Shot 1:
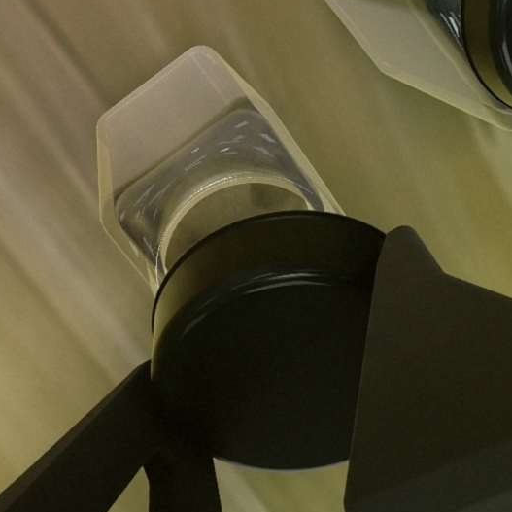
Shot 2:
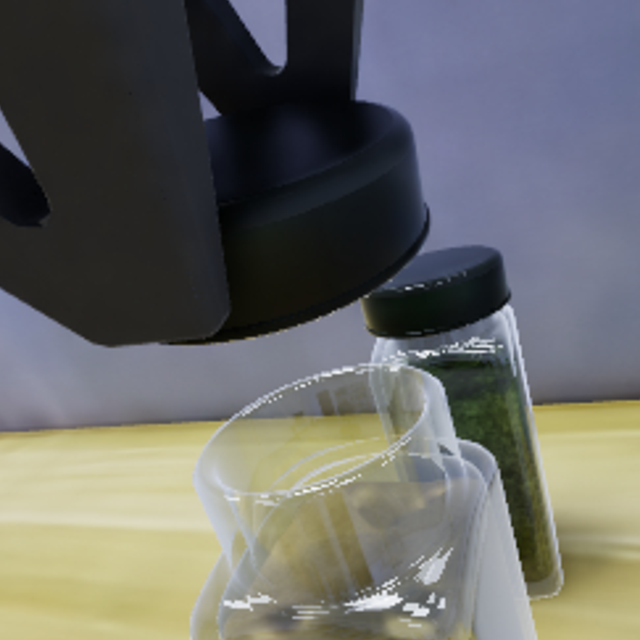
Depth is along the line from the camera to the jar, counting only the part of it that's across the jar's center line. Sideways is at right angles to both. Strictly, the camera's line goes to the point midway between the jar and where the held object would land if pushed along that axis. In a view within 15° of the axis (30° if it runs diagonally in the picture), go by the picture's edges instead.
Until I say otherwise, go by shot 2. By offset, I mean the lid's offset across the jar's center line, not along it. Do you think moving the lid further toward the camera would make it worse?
No
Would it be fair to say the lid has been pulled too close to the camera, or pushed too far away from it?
pushed
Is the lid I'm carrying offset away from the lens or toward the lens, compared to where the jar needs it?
It's offset away from the lens.
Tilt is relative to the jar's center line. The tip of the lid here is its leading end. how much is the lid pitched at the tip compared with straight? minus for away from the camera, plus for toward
-17.5°
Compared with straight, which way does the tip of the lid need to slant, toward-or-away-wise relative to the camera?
Toward the camera
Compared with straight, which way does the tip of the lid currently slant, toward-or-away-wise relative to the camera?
Away from the camera
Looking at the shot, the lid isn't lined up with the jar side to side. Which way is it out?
Right
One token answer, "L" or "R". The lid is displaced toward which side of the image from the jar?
R
